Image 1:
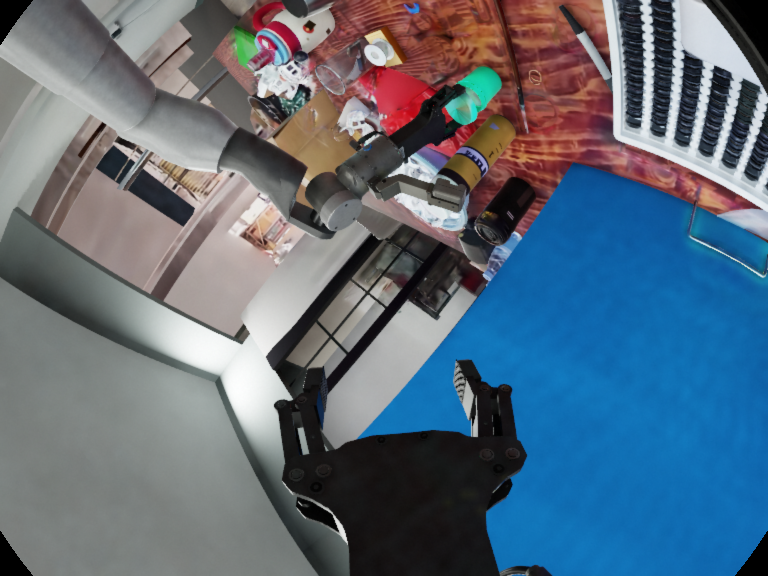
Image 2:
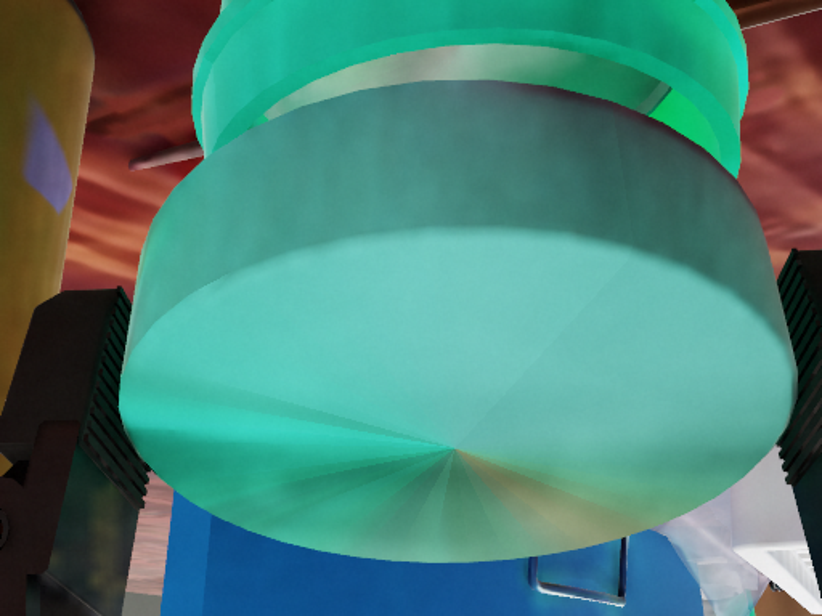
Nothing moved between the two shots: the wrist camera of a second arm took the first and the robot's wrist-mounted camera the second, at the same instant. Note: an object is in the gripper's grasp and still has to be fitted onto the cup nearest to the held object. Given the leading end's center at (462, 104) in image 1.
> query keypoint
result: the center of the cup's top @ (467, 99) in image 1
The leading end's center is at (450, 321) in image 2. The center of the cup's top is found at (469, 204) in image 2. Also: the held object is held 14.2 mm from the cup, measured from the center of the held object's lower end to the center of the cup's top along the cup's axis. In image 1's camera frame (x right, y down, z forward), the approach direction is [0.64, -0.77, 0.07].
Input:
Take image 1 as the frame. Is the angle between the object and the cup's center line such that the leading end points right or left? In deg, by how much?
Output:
Right, 12°
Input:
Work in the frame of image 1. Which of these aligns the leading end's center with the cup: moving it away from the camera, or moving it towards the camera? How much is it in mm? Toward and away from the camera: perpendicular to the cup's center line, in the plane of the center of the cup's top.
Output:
Towards, 2.1 mm
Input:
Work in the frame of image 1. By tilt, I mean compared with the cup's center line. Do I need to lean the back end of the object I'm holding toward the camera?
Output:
Yes.
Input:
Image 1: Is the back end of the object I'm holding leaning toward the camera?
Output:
No.
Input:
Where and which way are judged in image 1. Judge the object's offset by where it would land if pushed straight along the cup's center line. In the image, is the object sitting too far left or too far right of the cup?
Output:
Right
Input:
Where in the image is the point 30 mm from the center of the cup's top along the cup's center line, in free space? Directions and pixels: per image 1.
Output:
(457, 108)
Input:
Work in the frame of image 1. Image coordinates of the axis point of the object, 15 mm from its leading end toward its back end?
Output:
(456, 108)
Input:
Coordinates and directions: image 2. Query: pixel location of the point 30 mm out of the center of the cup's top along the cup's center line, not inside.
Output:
(480, 462)
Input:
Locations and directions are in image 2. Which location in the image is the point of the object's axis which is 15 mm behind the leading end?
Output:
(454, 444)
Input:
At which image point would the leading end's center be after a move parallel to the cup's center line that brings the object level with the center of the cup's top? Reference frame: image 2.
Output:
(446, 207)
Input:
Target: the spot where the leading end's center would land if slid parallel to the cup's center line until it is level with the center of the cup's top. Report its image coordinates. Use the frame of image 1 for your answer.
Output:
(467, 100)
